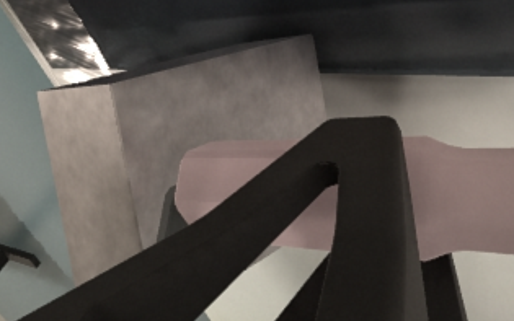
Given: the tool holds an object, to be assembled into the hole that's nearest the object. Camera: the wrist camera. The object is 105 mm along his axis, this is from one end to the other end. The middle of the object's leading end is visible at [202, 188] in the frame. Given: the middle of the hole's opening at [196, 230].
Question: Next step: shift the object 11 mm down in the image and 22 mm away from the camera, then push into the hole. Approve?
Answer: Yes. It's already straight, so go ahead.
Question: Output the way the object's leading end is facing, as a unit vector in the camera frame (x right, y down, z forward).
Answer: [-0.74, 0.10, 0.66]
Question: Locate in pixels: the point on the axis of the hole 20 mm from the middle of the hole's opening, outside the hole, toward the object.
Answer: [253, 237]
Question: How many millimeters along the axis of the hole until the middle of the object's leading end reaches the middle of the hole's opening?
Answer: 22 mm
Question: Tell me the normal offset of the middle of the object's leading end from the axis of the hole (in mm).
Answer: 25
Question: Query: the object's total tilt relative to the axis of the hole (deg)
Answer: 2.0
